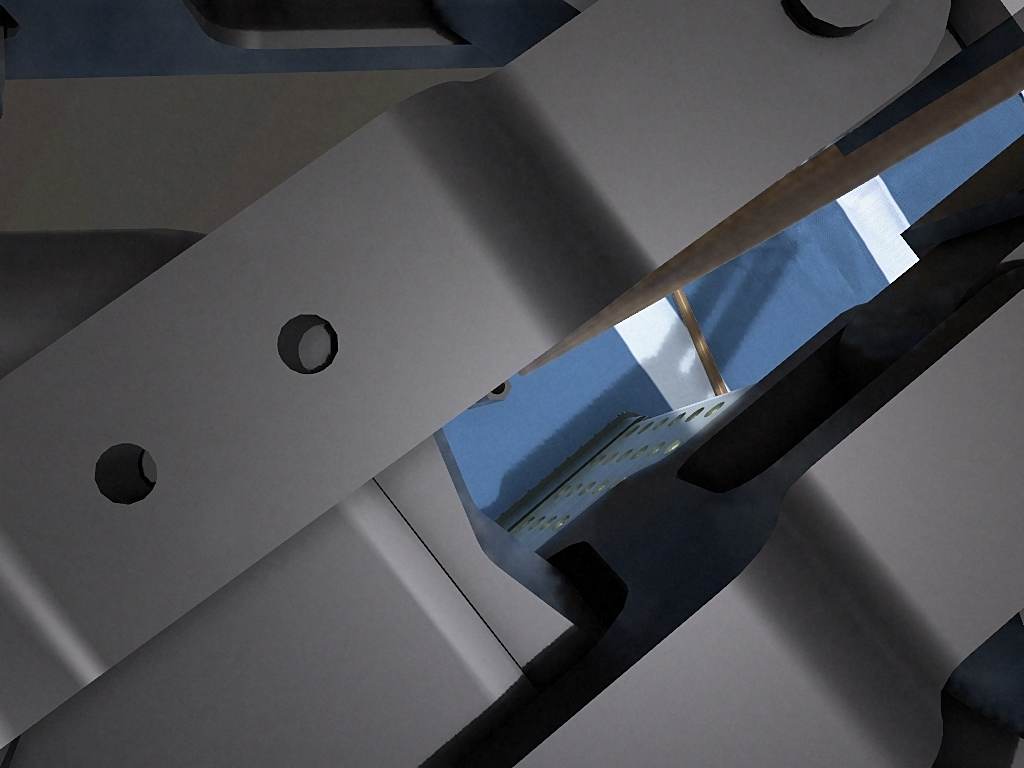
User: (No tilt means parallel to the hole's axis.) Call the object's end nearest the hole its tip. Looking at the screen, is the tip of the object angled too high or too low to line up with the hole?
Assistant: Too low
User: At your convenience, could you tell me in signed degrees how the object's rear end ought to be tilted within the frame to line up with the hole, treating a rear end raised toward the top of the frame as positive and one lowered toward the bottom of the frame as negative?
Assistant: -4°
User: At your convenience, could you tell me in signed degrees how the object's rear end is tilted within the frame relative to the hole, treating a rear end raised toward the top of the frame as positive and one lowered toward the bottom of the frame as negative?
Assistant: +4°
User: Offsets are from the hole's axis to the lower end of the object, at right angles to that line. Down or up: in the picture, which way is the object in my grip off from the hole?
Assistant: up
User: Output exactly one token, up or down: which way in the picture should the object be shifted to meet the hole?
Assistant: down
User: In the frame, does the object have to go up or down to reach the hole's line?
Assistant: It has to go down in the frame.
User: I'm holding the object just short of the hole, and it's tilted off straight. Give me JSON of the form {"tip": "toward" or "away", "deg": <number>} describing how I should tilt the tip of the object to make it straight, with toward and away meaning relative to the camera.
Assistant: {"tip": "toward", "deg": 2}
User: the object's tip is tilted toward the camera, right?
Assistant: no
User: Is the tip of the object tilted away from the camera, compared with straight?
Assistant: Yes
